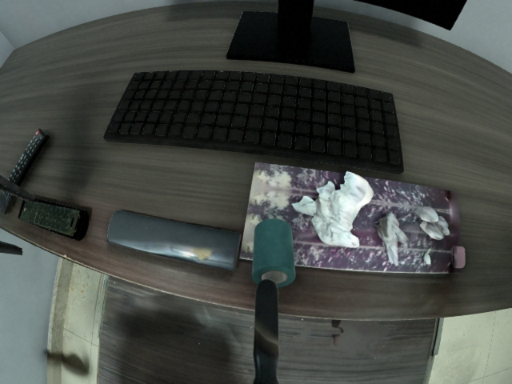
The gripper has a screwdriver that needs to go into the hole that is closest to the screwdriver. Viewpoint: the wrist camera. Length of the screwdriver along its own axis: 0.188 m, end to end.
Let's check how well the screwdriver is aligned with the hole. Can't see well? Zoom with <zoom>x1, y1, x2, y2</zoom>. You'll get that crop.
<zoom>220, 230, 330, 340</zoom>
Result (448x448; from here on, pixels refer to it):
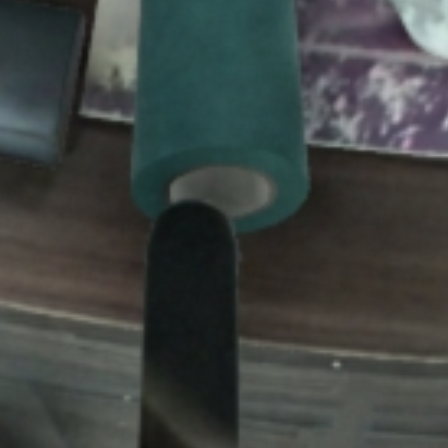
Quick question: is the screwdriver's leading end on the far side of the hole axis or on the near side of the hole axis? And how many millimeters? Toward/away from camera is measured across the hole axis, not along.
Near side, 0.5 mm
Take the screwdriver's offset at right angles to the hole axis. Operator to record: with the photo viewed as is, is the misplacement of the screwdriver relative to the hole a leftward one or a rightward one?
Leftward
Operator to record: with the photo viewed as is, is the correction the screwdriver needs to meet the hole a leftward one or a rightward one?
Rightward
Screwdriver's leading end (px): (192, 205)
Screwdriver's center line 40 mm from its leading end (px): (190, 388)
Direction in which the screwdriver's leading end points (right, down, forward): [0.03, -0.64, 0.77]
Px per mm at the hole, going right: 4.9
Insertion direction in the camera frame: [0.03, -0.64, 0.77]
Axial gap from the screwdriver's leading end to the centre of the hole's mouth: 3.2 mm
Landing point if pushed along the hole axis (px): (192, 192)
